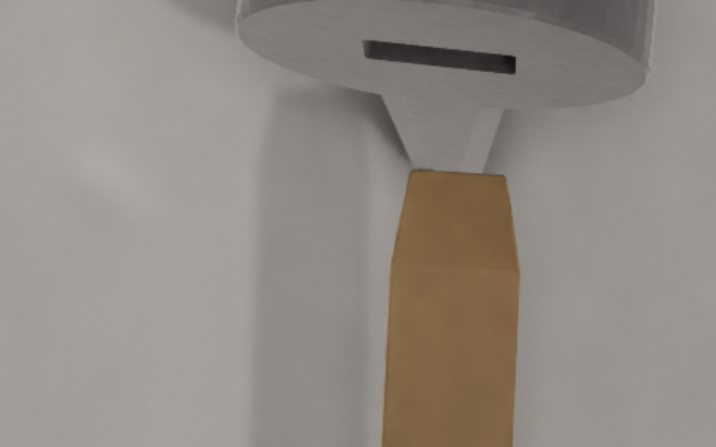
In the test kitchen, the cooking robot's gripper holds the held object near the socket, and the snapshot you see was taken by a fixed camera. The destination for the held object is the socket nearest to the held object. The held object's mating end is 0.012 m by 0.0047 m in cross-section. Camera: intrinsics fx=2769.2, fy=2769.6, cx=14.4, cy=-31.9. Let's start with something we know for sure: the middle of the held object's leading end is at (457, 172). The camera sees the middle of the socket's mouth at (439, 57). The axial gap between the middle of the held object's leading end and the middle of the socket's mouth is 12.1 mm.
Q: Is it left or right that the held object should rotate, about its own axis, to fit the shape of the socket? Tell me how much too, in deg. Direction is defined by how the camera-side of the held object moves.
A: Left, 6 degrees
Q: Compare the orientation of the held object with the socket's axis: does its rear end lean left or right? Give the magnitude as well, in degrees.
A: Right, 4 degrees
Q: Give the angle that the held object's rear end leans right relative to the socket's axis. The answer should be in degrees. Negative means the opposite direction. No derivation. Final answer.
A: 4
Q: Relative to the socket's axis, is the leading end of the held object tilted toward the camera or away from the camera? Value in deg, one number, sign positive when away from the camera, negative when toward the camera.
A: -8
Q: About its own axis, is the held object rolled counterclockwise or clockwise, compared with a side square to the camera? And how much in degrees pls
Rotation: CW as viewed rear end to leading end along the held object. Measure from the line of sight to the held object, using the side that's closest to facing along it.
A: Clockwise, 5 degrees
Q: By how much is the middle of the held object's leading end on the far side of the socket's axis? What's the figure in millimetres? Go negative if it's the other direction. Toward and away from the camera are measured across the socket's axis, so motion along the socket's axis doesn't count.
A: -4.7
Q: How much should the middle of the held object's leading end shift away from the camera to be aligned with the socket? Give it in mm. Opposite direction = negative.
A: 4.7
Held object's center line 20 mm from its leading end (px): (447, 386)
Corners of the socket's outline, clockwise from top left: (361, 39), (516, 56), (515, 74), (365, 58)
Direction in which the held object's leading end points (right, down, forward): [0.07, -0.99, 0.13]
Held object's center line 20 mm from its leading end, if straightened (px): (433, 382)
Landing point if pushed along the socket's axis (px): (471, 49)
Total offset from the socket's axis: 5.6 mm
